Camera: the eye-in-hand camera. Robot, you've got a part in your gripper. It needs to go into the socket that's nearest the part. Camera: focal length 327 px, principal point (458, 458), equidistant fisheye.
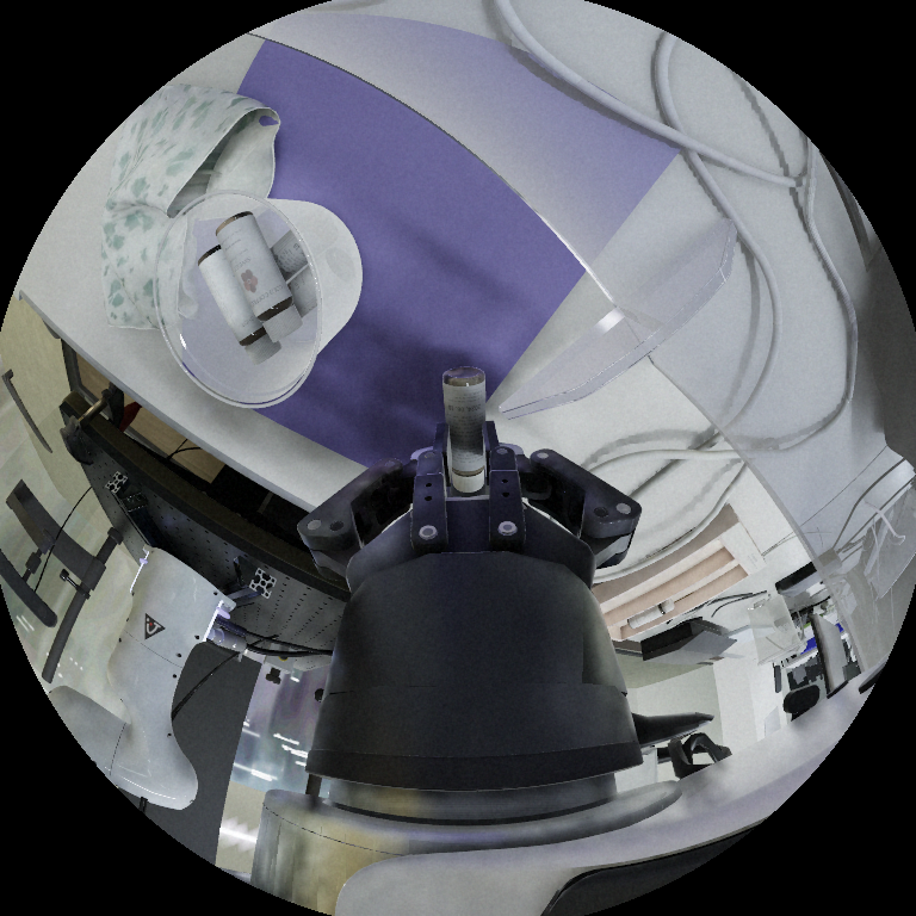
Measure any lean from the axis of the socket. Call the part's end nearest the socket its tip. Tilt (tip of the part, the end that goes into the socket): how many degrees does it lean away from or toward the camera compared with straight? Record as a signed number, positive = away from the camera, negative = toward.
-7°
